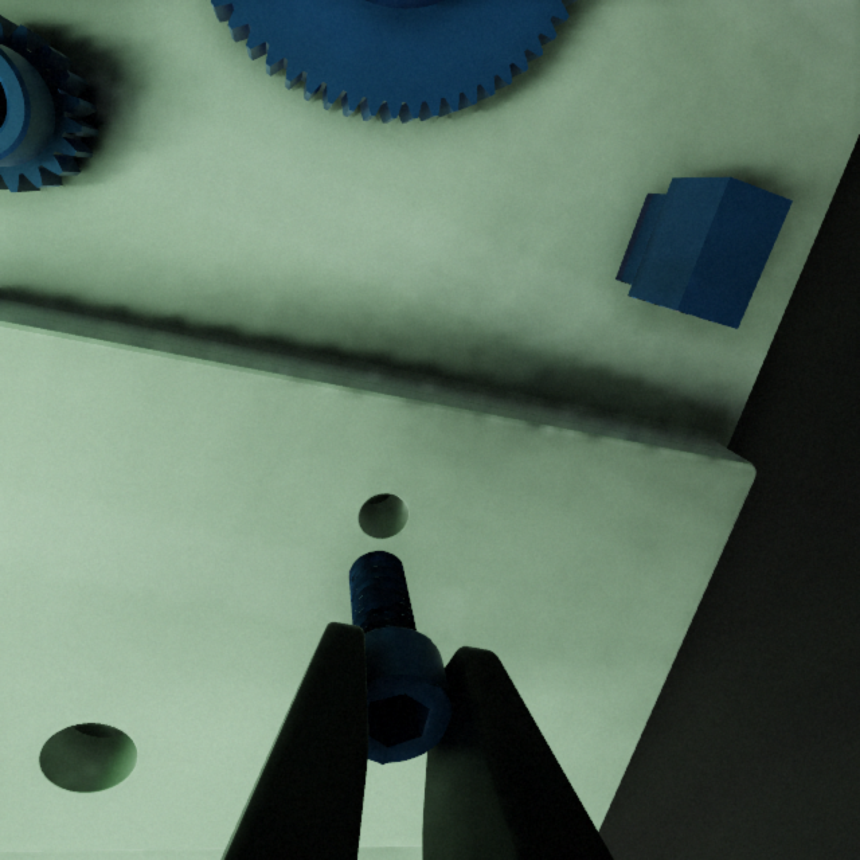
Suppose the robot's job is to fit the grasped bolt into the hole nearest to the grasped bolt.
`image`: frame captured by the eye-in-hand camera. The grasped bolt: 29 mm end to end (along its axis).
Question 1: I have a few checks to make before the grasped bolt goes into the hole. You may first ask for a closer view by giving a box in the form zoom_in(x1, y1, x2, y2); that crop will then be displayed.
zoom_in(90, 420, 500, 830)
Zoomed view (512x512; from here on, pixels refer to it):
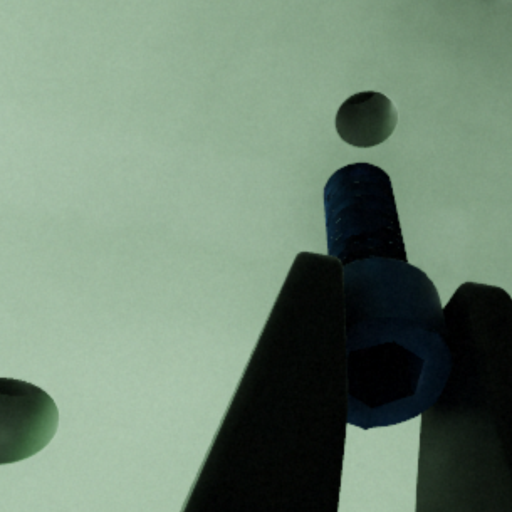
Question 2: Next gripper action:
Swing the grasped bolt's tail end 3.9° right, pivoting on its leading end. Move the grasped bolt 3.7 mm right and 4.0 mm away from the camera. Then guide it straight in.
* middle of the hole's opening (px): [367, 120]
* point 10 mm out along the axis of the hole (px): [378, 154]
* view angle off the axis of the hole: 29.3°
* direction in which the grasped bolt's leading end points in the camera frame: [-0.15, -0.37, 0.92]
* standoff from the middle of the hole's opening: 22.5 mm
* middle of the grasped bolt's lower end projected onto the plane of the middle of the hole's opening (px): [336, 103]
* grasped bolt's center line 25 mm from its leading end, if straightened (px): [395, 340]
